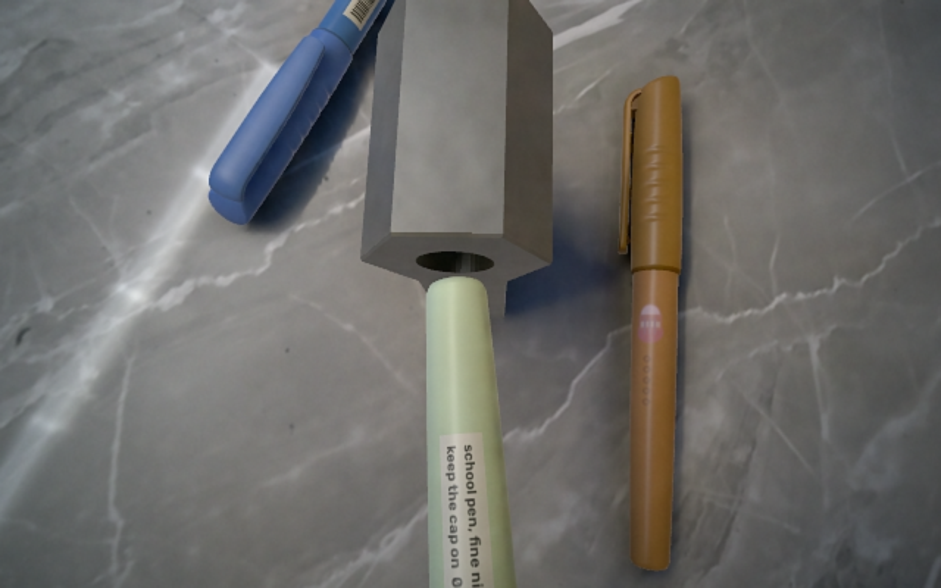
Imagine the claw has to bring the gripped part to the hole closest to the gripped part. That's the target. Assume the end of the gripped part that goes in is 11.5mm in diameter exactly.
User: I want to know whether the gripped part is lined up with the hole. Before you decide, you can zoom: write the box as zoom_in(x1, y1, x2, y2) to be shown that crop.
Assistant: zoom_in(230, 100, 700, 570)
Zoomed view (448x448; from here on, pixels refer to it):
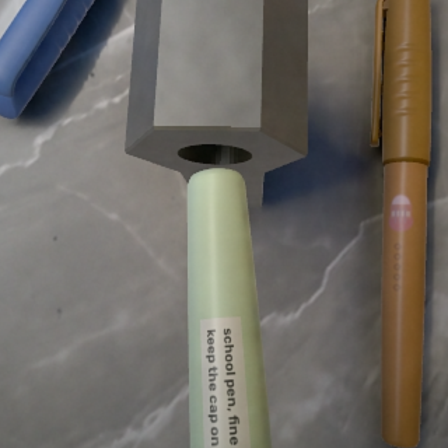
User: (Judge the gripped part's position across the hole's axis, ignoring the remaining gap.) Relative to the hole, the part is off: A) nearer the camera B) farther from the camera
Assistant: A
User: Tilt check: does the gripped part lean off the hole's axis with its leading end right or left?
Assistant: left
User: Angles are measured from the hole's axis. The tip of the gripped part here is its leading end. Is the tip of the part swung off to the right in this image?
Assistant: No.
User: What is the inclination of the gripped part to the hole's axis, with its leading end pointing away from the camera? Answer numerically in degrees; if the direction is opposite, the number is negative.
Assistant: 9
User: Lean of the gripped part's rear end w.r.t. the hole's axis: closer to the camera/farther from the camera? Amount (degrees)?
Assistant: closer, 9°
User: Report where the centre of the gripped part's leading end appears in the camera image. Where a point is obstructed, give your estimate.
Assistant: x=215, y=175
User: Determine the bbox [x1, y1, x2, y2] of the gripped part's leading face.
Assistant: [187, 163, 243, 185]
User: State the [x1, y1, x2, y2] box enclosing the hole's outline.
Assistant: [177, 144, 252, 164]
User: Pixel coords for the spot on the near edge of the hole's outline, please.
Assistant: x=215, y=144
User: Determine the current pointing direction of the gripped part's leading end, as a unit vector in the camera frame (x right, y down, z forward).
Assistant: [-0.06, -0.93, 0.36]
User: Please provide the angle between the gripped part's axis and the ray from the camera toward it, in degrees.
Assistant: 68°
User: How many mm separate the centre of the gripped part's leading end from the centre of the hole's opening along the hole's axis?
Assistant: 6.2 mm
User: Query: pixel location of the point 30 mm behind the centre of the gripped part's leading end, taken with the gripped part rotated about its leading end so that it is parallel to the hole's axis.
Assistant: x=208, y=360
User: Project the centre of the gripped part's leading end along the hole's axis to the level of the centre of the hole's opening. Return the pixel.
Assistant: x=217, y=139
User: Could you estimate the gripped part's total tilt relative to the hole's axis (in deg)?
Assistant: 10°
